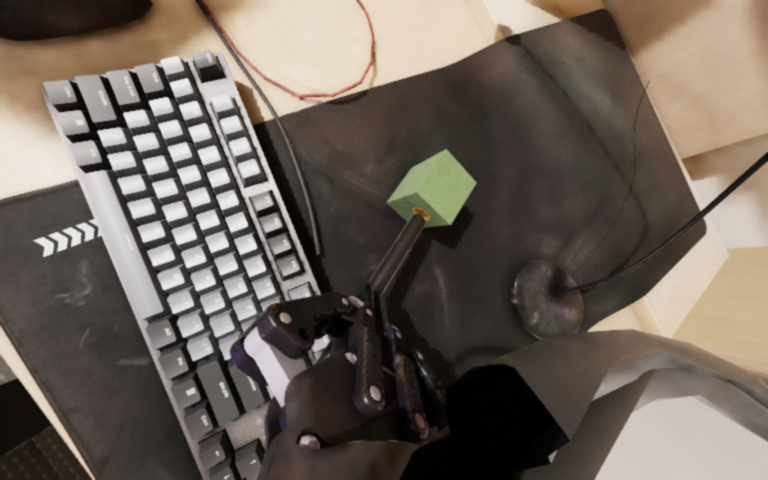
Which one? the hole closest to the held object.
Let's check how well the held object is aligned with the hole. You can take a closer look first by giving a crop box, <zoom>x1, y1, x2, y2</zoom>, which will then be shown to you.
<zoom>370, 180, 470, 280</zoom>
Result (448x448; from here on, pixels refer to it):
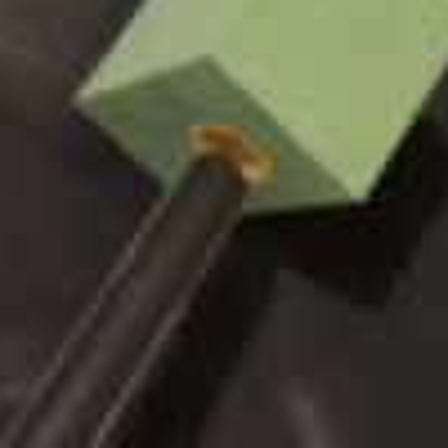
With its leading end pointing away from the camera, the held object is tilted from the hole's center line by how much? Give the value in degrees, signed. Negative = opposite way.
9
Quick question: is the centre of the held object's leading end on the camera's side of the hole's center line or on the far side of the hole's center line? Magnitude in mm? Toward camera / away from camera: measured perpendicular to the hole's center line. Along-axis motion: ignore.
Hard to tell from this view: somewhere between 11.0 mm to the camera's side and 1.0 mm to the camera's side. A closer look or another angle would help.
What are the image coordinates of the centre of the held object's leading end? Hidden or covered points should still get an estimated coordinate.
[221, 173]
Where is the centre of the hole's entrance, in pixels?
[231, 153]
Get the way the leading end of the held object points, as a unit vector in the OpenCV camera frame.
[0.51, -0.75, 0.41]
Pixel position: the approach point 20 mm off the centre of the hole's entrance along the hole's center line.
[183, 225]
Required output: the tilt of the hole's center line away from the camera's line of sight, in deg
65°
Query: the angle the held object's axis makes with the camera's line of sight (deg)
57°
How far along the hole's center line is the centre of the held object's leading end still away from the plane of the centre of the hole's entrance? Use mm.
6.7 mm
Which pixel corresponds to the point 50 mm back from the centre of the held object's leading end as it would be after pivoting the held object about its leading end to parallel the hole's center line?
[93, 365]
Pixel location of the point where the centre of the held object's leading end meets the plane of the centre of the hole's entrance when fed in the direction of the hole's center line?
[237, 148]
